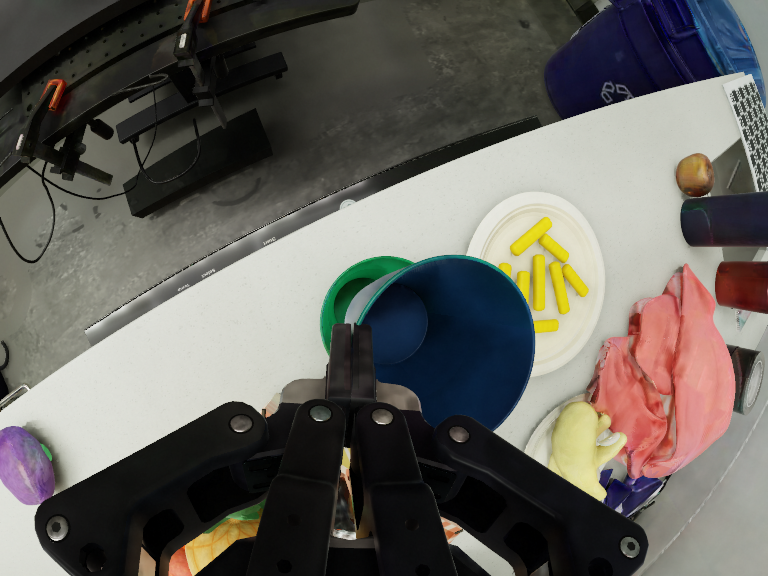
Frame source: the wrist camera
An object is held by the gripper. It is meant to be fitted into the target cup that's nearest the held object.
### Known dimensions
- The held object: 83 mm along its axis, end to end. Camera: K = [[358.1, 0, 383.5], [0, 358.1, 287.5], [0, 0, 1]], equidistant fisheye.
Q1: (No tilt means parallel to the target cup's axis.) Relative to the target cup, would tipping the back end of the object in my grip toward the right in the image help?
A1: No
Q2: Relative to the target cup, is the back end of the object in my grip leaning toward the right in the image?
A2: Yes
